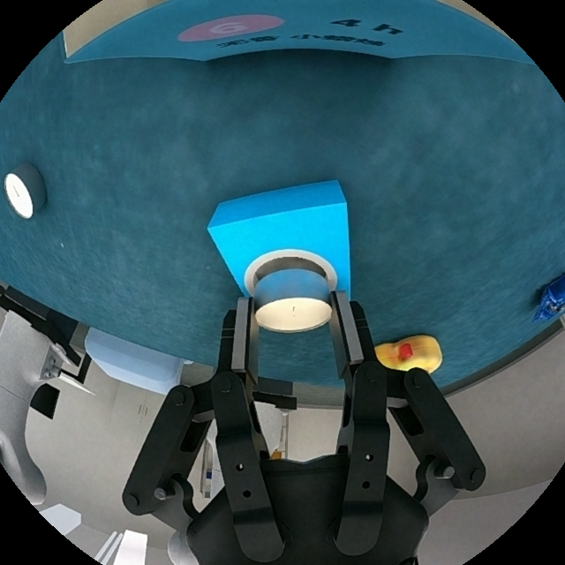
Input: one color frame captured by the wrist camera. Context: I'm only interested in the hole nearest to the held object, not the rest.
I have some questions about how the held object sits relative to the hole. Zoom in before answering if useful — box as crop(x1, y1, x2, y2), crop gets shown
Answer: crop(210, 200, 370, 360)
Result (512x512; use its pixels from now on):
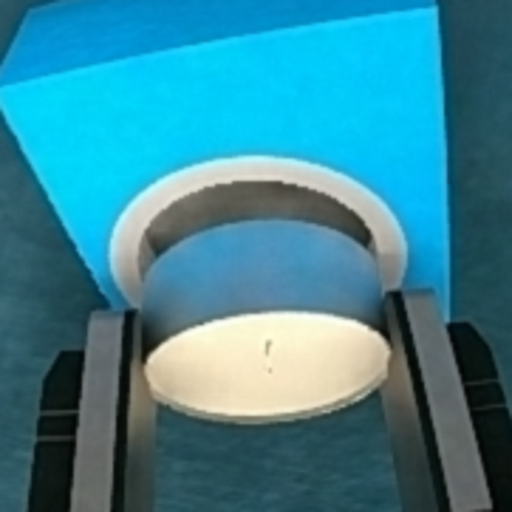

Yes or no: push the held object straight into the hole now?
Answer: No. Tilt the held object's back end 4° left and 7° closer to the camera, pivoting on its leading end. Then guide it straight in.

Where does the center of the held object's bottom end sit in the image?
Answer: [261, 290]

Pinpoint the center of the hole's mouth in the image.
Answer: [257, 269]

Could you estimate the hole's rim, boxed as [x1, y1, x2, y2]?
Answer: [136, 181, 379, 339]

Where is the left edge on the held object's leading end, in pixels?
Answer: [142, 296]

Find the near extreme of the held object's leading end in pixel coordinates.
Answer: [263, 217]

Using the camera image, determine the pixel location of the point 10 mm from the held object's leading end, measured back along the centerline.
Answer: [265, 346]

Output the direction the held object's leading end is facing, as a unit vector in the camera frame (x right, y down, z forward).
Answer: [-0.04, -0.82, 0.56]

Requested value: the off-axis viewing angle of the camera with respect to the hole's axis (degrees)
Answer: 50

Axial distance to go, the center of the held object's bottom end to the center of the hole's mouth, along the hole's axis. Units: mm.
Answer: 4 mm

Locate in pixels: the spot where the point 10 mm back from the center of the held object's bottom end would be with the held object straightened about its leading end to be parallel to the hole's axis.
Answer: [260, 342]

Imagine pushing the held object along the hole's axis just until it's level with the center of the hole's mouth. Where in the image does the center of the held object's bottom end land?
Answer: [261, 270]
